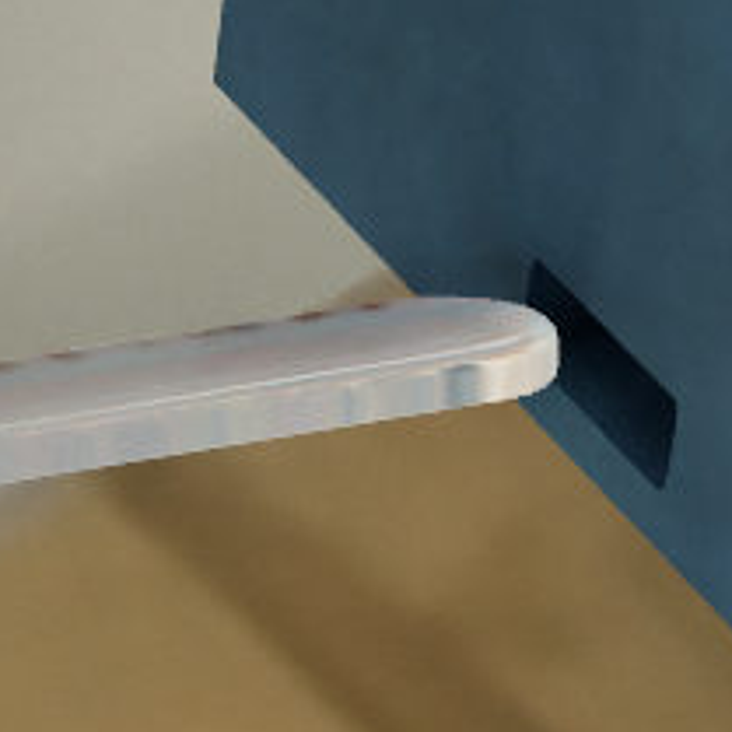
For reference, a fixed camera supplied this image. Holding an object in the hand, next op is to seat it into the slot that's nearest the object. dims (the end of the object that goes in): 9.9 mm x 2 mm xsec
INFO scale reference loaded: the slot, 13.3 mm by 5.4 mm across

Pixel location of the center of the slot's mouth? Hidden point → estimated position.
(597, 373)

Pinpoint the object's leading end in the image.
(551, 335)

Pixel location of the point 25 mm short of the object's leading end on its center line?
(54, 415)

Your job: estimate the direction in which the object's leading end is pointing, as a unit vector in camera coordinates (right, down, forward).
[0.84, -0.14, 0.52]

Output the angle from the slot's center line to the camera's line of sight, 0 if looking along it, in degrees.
60.3 deg

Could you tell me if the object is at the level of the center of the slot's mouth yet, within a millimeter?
yes

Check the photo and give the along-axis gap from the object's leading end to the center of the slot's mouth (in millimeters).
0.3 mm

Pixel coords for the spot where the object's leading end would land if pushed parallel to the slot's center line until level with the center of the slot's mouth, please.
(557, 334)

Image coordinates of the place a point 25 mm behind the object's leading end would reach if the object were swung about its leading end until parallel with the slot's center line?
(84, 449)

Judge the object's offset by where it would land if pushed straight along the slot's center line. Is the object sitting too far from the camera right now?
Yes

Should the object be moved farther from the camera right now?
No

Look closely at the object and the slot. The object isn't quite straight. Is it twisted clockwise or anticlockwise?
anticlockwise

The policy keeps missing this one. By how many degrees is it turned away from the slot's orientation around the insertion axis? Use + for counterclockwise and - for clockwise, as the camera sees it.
14.2°

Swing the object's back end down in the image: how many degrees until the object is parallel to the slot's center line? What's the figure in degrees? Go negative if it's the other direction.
4.3

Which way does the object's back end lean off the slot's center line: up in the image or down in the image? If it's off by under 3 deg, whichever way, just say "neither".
up

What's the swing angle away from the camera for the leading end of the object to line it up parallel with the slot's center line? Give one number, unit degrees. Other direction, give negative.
6.0

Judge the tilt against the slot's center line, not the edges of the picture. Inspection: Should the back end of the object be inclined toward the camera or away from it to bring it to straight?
The back end should be inclined 6.0° toward the camera.
